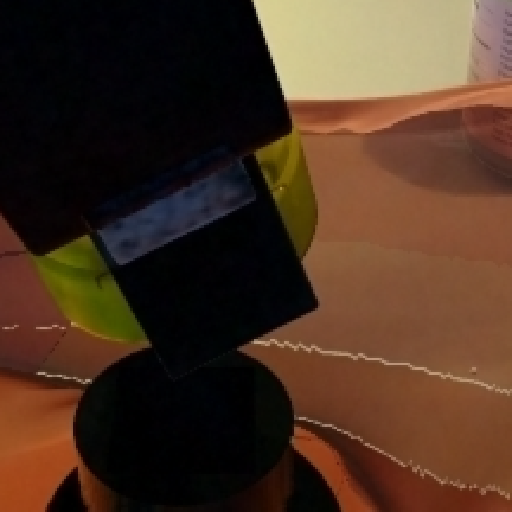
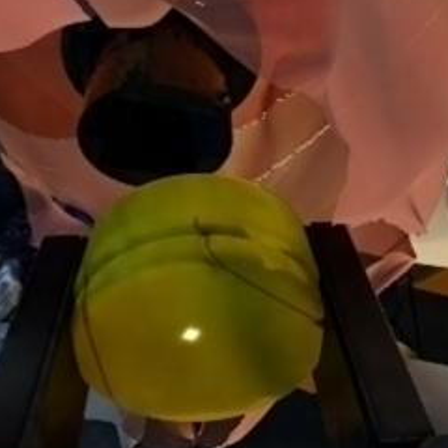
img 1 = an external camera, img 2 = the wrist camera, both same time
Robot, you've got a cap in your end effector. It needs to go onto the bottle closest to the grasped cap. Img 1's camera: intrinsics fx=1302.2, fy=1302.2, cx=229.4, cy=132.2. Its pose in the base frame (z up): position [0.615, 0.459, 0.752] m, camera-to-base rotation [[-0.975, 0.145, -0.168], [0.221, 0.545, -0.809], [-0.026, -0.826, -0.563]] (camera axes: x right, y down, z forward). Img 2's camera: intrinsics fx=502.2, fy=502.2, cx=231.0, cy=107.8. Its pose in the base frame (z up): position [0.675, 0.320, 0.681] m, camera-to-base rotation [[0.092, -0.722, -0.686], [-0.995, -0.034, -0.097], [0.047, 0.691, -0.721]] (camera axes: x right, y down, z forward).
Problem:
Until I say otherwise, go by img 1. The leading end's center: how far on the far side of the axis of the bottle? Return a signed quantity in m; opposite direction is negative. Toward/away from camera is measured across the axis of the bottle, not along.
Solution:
0.0096
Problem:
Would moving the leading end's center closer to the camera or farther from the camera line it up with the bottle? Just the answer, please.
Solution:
closer
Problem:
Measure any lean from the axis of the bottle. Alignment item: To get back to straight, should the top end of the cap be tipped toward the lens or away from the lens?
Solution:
The top end should be tipped 3° away from the lens.
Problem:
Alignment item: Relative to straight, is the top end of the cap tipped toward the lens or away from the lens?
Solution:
The top end is tipped 3° toward the lens.
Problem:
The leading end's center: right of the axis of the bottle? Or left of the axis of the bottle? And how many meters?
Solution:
right, 0.0013 m
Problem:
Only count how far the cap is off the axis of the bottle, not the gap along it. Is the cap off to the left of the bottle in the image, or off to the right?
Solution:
It's off to the right.
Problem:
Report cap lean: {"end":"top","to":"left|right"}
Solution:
{"end":"top","to":"left"}
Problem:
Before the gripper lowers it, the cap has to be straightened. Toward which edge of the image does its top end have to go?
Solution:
Right
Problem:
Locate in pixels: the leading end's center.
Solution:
(181, 236)
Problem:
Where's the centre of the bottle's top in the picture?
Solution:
(183, 418)
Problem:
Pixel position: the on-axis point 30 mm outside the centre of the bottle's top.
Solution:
(173, 261)
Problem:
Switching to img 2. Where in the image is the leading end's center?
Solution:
(199, 263)
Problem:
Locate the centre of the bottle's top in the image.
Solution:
(156, 142)
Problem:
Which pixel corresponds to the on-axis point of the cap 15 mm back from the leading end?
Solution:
(200, 338)
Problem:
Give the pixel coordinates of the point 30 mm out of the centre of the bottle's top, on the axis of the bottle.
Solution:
(145, 274)
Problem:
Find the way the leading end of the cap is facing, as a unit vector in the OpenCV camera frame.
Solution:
[-0.06, -0.49, 0.87]
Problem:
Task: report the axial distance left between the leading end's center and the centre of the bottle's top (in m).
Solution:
0.0265 m
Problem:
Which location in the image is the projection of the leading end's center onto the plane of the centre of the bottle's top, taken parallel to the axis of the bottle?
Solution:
(199, 151)
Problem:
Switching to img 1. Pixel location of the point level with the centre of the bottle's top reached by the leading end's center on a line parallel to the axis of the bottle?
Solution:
(189, 371)
